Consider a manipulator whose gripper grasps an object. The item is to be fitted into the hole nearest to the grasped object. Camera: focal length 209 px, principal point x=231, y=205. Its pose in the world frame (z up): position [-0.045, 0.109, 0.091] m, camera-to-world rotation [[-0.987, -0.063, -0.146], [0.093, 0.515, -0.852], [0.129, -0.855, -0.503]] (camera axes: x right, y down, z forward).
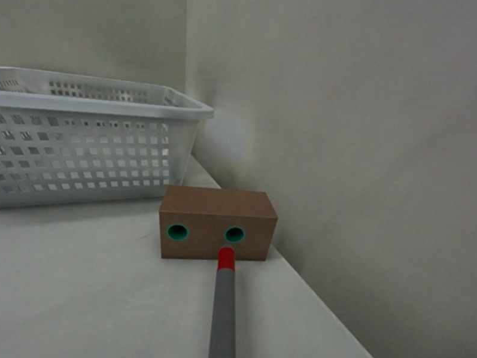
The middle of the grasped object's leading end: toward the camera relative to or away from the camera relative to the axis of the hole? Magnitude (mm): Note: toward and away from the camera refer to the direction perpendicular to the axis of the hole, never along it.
Toward, 1.2 mm

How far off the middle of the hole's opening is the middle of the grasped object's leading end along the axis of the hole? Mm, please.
14.3 mm

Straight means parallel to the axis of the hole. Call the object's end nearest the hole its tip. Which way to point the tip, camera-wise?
Toward the camera.

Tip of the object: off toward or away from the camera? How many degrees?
Away, 4.5°

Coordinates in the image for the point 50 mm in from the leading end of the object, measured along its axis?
x=224, y=308

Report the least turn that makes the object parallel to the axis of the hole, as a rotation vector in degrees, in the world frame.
[-3, 0, 6]

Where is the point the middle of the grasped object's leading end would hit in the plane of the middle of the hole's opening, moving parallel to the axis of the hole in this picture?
x=225, y=235

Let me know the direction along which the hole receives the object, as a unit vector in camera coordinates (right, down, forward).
[-0.09, -0.52, 0.85]

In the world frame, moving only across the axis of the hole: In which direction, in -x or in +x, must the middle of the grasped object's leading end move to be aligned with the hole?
-x

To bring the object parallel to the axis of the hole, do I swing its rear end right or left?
Right

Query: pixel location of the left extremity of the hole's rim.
x=225, y=236

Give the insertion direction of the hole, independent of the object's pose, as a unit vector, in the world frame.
[0.00, -1.00, 0.00]

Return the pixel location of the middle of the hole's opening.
x=234, y=234

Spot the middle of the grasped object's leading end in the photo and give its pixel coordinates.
x=227, y=247
